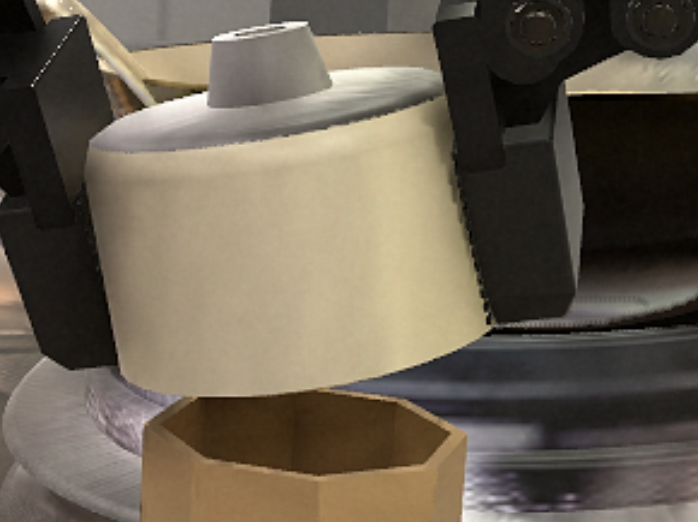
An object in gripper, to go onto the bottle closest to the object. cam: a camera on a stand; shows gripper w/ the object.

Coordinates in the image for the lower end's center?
[311, 347]
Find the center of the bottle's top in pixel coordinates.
[305, 428]
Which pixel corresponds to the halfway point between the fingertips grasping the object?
[318, 315]
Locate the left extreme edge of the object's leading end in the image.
[123, 374]
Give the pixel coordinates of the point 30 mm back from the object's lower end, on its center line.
[261, 39]
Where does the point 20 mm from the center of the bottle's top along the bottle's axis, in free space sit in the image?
[317, 227]
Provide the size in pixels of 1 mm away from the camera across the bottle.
3.0
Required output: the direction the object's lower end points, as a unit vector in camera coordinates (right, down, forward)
[0.17, 0.96, 0.23]
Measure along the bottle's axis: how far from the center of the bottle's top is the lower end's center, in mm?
8 mm
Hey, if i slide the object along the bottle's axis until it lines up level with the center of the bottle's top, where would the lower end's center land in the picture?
[307, 429]
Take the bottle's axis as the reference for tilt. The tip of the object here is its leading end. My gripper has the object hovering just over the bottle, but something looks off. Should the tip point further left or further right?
Further left.
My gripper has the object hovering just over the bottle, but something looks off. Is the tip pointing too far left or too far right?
Too far right.
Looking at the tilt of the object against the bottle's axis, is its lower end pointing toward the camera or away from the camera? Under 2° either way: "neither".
neither
